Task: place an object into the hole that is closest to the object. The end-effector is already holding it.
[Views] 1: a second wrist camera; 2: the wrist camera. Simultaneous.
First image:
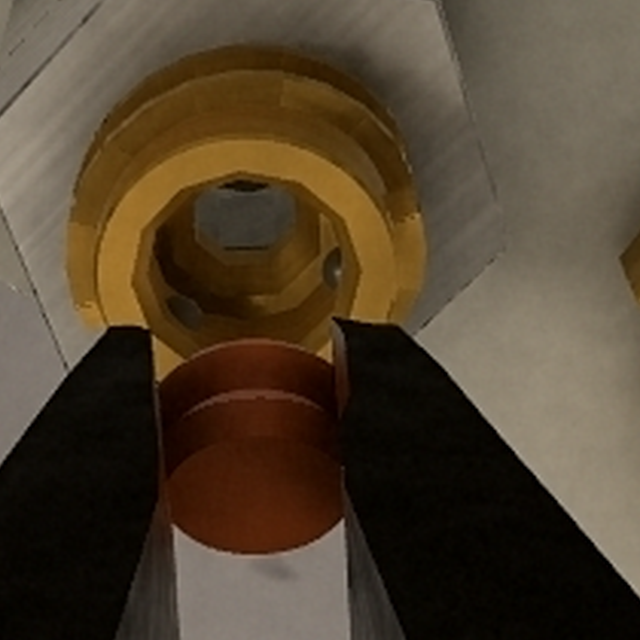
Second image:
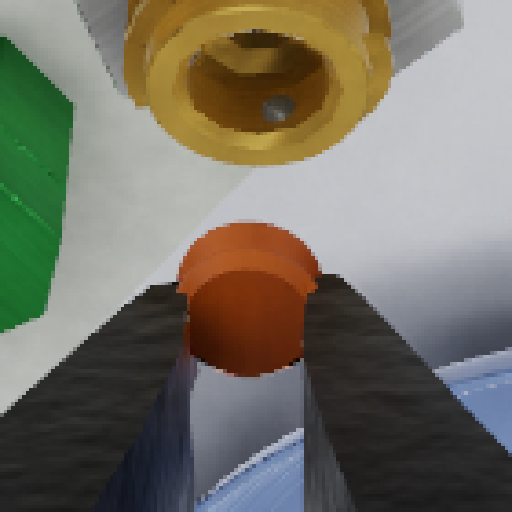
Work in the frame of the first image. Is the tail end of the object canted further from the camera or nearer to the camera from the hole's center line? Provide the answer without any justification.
further

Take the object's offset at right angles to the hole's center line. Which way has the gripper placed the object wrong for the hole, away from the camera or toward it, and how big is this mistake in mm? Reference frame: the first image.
Toward the camera, 2.0 mm.

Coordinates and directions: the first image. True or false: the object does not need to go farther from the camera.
False

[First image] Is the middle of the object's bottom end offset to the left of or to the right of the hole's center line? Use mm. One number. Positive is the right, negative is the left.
+0.2
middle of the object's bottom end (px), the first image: x=253, y=400
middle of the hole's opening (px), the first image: x=246, y=277
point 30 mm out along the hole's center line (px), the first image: x=252, y=533
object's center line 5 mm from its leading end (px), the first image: x=256, y=468
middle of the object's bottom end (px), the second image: x=250, y=276
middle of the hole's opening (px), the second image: x=256, y=90
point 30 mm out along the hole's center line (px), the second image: x=250, y=363
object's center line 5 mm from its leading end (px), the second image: x=248, y=309
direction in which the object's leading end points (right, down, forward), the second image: [0.04, -0.40, 0.92]
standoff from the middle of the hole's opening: 19.5 mm
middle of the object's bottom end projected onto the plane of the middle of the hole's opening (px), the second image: x=254, y=106
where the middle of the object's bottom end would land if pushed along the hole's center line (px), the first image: x=249, y=250
